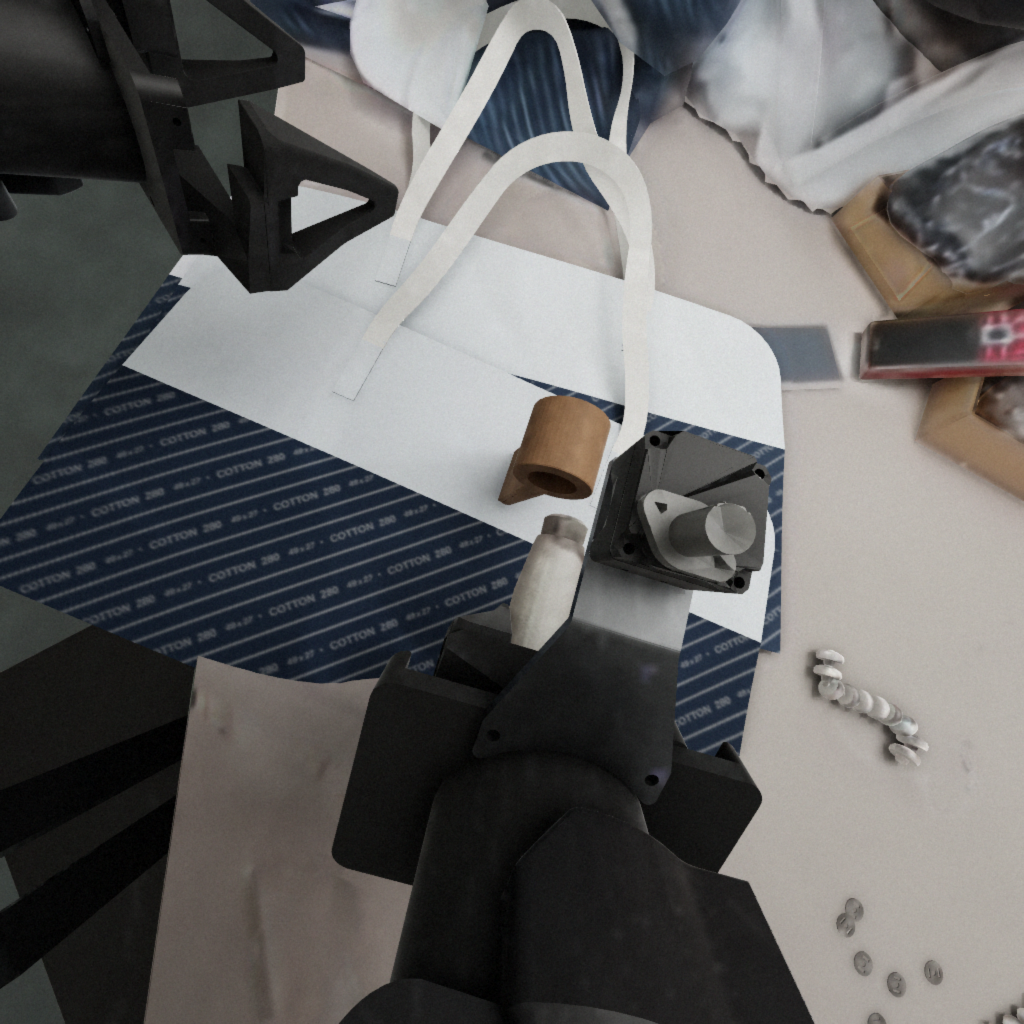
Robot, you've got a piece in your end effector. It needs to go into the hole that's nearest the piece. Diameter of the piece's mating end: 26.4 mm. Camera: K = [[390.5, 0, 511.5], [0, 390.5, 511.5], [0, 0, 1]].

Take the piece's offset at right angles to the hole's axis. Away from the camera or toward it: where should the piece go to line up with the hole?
Away from it
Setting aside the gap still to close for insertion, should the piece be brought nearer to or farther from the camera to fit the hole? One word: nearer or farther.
farther
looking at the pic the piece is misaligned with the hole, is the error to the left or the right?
to the right
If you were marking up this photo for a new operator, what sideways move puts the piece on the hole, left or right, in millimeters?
Left, 13 mm
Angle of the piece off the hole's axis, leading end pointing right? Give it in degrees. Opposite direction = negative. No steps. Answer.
-1
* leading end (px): [566, 520]
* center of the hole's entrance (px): [551, 483]
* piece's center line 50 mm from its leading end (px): [540, 618]
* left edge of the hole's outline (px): [526, 476]
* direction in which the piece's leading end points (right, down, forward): [0.29, -0.92, 0.27]
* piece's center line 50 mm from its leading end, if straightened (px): [538, 617]
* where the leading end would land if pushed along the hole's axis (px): [576, 486]
